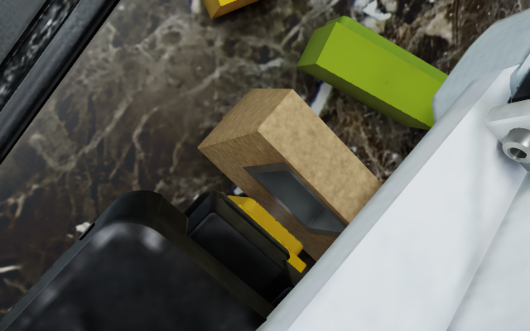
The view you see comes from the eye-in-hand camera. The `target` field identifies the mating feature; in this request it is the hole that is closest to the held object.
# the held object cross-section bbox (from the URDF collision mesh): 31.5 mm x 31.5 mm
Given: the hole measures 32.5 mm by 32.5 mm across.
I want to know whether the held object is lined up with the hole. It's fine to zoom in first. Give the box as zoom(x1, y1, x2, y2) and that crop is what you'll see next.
zoom(170, 80, 360, 270)
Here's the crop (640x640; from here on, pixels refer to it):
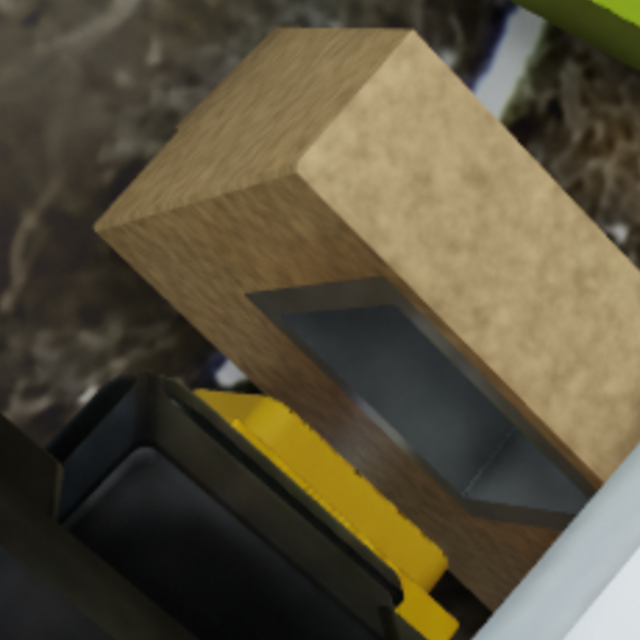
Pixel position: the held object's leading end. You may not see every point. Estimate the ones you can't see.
[318, 472]
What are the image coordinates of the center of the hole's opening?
[432, 410]
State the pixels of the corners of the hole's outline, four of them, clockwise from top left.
[276, 314], [394, 304], [608, 518], [464, 498]
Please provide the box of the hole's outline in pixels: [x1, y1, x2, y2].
[276, 304, 608, 518]
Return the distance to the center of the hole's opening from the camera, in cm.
18.9 cm
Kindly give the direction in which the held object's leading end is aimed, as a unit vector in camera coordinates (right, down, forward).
[0.61, -0.74, 0.28]
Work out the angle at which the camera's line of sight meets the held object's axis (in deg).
78.7 deg
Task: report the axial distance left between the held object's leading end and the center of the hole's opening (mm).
14 mm
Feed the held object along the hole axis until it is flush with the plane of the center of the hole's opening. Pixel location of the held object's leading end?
[401, 370]
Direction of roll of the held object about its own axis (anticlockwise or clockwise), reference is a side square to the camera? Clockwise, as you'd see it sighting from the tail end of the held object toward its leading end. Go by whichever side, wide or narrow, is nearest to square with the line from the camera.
clockwise
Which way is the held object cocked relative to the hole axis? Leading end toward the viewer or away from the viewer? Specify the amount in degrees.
toward, 0.9 deg
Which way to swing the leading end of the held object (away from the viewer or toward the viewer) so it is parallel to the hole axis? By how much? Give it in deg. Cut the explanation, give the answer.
away, 0.9 deg
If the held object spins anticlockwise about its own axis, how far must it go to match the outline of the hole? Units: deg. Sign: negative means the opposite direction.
+1.5
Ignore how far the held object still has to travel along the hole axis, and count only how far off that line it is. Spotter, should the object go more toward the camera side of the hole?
No
